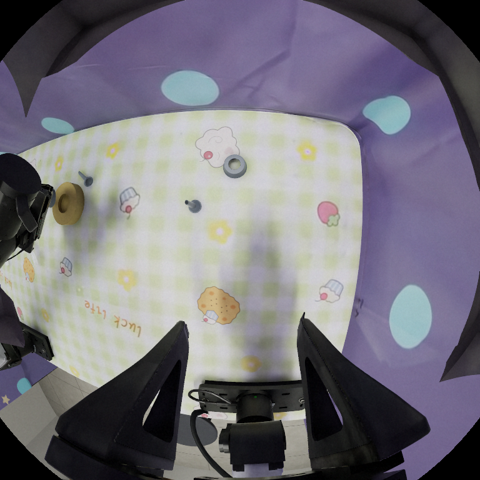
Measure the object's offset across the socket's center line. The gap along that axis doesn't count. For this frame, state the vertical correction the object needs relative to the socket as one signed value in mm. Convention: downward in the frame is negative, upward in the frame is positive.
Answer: -6.9 mm

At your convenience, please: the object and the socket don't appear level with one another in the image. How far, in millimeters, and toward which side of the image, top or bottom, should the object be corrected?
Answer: Toward the bottom, 6.9 mm

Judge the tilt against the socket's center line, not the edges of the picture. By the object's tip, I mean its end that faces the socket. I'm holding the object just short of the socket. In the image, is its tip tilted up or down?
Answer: Up

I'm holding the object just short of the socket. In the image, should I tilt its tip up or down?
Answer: Down
